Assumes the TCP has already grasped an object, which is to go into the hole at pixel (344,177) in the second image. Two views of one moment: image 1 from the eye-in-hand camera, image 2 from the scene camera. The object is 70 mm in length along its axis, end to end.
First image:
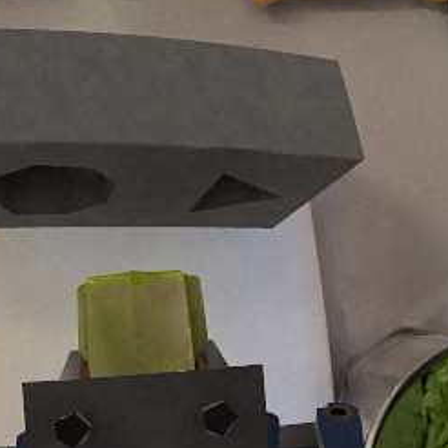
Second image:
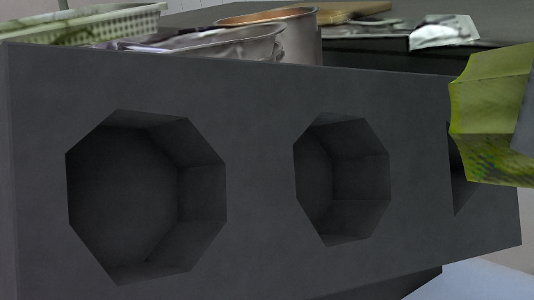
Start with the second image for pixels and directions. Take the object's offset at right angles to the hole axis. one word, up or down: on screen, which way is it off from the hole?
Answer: up
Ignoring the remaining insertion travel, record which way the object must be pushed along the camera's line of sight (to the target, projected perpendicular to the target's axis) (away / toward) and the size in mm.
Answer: Toward, 23 mm
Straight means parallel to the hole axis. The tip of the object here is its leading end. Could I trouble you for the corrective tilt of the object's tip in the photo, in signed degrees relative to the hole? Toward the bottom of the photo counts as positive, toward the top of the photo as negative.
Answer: +5°
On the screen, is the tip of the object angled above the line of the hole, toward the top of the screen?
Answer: Yes
